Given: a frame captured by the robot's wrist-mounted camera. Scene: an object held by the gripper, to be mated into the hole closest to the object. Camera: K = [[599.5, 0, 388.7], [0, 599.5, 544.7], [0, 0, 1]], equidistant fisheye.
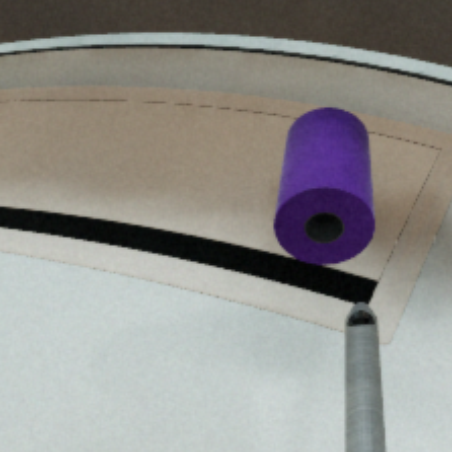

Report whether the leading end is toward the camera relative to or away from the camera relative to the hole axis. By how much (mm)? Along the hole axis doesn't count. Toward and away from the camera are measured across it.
Away, 1 mm
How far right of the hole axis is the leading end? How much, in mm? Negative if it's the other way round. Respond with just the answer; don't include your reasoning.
+10
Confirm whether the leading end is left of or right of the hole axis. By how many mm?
Right, 10 mm
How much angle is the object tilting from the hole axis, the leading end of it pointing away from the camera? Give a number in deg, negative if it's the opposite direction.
+11
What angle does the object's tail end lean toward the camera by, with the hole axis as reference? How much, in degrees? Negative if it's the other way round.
+11
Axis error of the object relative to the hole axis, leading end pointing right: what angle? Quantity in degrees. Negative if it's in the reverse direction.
+1
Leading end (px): (361, 309)
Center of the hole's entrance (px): (324, 227)
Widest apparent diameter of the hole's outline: 37 px
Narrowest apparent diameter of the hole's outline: 28 px
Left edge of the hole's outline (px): (306, 228)
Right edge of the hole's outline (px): (342, 227)
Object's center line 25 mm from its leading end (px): (362, 369)
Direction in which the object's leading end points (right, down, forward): [-0.05, -0.82, 0.57]
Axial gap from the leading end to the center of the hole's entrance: 35 mm
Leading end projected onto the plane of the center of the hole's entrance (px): (358, 230)
